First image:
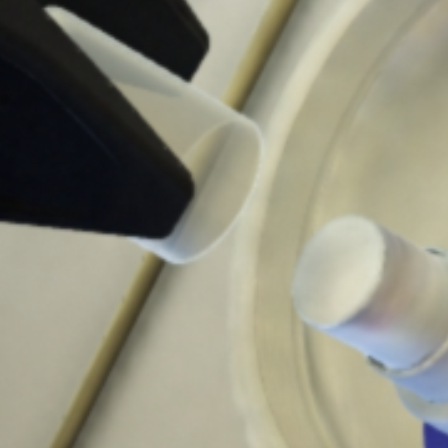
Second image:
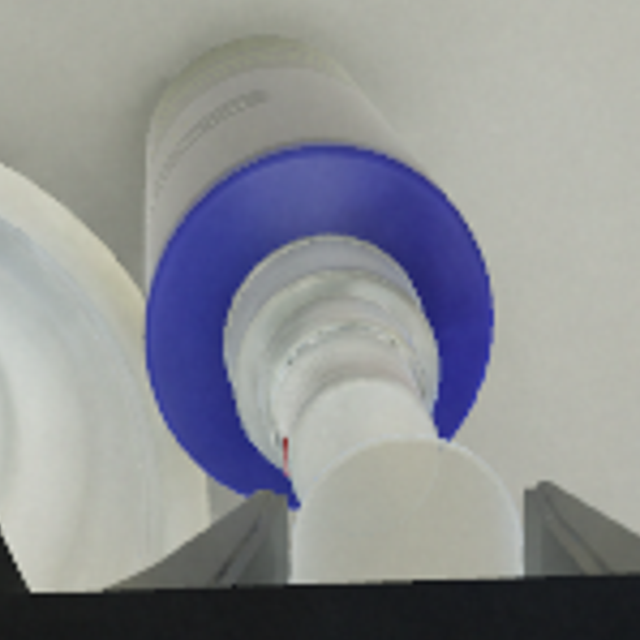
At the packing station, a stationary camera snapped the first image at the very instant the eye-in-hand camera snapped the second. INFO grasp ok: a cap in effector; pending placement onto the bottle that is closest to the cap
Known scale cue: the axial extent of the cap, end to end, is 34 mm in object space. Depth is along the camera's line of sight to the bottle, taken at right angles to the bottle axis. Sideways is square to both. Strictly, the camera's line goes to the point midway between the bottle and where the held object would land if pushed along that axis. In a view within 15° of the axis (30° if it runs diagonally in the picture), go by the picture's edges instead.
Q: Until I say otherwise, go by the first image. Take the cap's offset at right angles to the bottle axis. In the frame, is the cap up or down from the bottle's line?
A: It's up from the line in the frame.

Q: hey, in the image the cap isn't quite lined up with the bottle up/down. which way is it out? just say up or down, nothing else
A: up

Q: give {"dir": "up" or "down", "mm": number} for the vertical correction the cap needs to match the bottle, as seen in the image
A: {"dir": "down", "mm": 1.2}

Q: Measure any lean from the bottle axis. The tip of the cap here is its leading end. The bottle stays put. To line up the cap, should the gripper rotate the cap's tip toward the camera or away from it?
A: Rotate the tip 11° away from the camera.

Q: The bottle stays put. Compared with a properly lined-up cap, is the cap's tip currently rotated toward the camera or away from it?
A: The tip is rotated 11° toward the camera.

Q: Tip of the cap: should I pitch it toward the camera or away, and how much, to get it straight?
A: Away, 11°

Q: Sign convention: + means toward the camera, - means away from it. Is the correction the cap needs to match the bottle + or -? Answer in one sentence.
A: The correction is -.

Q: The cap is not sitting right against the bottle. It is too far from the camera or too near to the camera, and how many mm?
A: Too near to the camera, by 1.7 mm.

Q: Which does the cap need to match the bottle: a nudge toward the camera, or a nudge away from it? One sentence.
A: It needs a nudge away from the camera.
